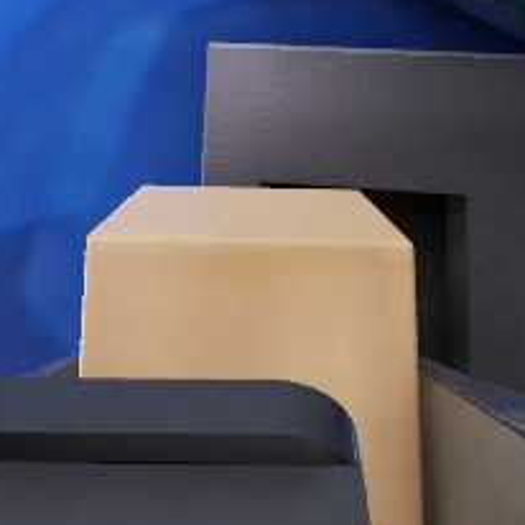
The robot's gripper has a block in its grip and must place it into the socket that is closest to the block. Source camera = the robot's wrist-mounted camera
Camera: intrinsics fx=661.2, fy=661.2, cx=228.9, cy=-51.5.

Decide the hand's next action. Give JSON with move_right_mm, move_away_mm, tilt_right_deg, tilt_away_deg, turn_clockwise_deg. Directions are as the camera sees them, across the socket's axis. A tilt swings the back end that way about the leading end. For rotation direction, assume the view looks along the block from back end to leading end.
{"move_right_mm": 30.0, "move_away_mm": 4.3, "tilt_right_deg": -5, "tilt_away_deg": 1, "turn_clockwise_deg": 2}
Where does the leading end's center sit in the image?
(248, 309)
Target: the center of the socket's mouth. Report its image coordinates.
(359, 301)
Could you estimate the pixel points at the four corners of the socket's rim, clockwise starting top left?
(257, 181), (466, 195), (471, 433), (250, 409)
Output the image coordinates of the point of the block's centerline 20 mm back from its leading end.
(248, 338)
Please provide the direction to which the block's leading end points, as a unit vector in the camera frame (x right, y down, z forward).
[0.03, 0.20, 0.98]
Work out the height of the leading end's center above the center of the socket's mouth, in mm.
26
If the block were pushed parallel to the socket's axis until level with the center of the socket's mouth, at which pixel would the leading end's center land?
(256, 278)
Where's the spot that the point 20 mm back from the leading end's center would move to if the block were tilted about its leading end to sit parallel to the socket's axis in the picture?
(241, 339)
